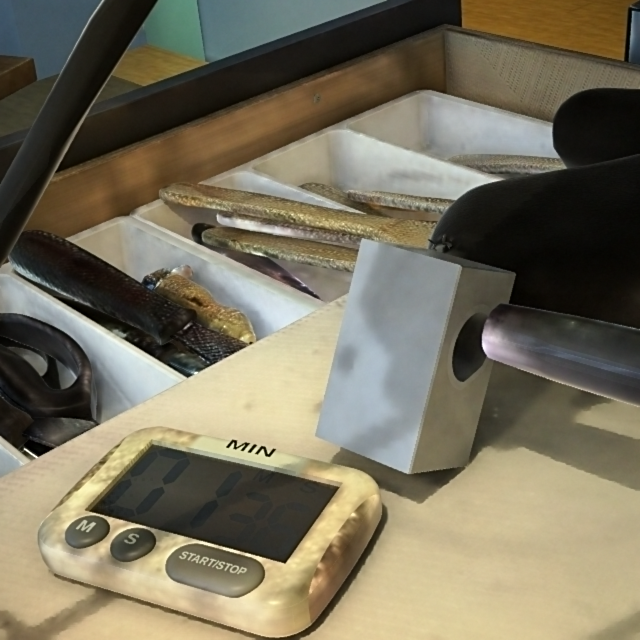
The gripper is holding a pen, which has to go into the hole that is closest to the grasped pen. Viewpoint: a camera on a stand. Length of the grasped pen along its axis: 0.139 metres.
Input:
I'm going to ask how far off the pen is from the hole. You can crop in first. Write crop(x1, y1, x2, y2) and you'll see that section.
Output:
crop(310, 110, 640, 440)
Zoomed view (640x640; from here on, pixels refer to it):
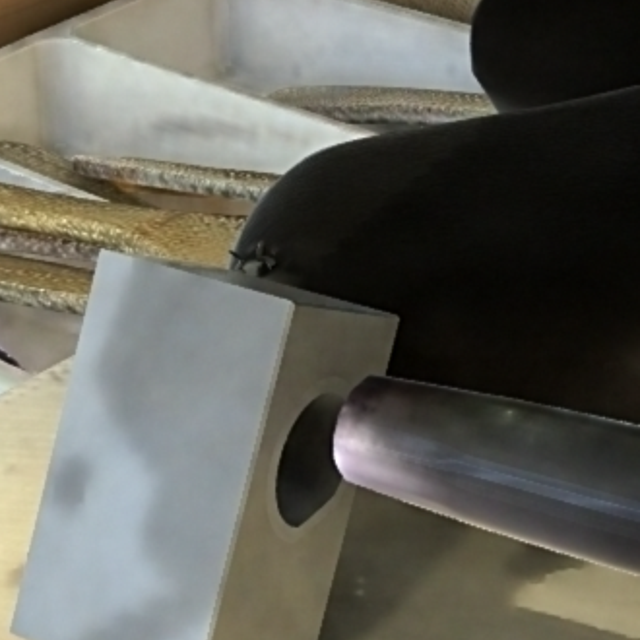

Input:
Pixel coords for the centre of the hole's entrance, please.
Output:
[314, 460]

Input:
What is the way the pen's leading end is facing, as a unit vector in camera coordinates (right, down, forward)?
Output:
[-0.78, -0.22, 0.59]

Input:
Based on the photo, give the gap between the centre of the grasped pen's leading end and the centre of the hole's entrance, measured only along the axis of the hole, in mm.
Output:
9.0

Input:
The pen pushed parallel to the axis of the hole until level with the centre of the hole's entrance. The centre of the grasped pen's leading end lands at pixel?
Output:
[305, 410]

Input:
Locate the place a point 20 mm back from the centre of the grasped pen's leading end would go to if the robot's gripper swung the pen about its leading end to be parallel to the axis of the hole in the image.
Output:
[487, 466]

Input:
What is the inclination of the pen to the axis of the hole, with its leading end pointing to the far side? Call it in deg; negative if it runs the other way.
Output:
1

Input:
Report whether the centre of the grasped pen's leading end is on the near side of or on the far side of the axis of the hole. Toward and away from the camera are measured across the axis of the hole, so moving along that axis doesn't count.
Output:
Near side
